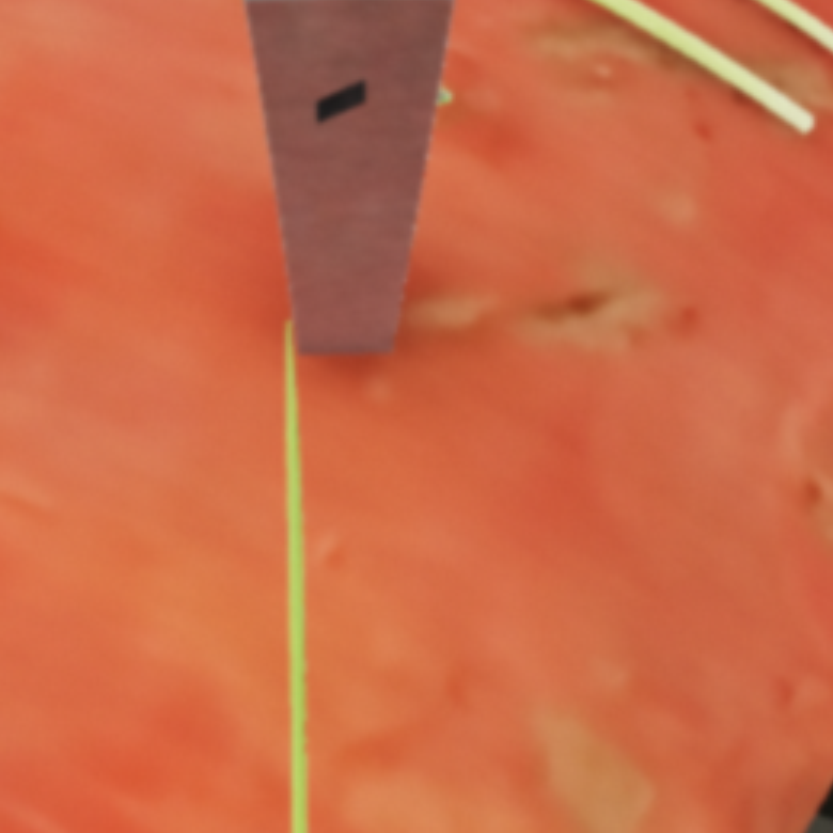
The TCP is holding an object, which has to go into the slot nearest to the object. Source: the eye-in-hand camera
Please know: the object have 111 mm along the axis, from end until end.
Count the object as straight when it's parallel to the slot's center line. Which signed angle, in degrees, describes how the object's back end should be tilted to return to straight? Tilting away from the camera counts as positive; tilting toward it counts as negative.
+8°

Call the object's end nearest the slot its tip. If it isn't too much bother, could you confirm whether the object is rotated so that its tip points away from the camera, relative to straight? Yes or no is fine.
Yes

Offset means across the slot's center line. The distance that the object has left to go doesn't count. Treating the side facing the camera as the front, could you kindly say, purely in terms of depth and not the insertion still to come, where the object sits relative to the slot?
Behind it

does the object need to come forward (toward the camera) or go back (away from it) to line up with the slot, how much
forward, 4 mm

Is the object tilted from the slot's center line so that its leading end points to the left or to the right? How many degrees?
0 deg
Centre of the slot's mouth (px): [340, 102]
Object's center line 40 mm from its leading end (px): [298, 726]

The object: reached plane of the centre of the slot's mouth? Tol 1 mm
No
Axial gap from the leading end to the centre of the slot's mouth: 22 mm
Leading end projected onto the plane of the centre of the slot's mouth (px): [276, 121]
